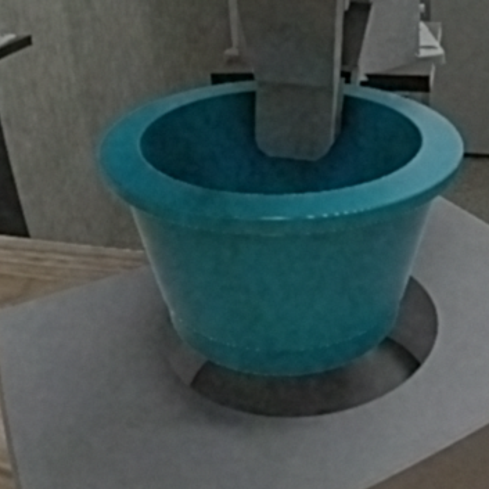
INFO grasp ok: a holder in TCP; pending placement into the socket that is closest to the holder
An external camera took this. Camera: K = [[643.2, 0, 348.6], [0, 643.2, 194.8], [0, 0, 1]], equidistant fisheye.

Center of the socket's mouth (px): [299, 318]
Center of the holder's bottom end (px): [283, 298]
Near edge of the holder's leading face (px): [290, 376]
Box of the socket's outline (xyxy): [164, 248, 438, 417]
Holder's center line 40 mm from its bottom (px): [280, 142]
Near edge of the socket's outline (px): [311, 416]
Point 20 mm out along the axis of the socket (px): [293, 246]
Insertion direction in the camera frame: [0.03, 0.90, 0.44]
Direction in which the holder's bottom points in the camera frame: [-0.03, 0.89, 0.45]
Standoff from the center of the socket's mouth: 3.2 mm
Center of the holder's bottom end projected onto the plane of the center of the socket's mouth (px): [285, 309]
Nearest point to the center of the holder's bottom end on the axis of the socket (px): [298, 307]
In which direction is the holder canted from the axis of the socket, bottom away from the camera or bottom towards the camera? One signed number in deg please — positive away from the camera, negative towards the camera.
1
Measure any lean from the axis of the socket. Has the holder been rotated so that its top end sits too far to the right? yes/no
yes
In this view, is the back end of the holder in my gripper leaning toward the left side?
No
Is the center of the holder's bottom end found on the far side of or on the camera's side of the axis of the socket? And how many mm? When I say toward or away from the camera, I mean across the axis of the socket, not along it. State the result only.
Far side, 4.2 mm
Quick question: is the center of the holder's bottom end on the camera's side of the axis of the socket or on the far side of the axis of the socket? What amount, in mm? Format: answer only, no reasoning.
Far side, 4.2 mm
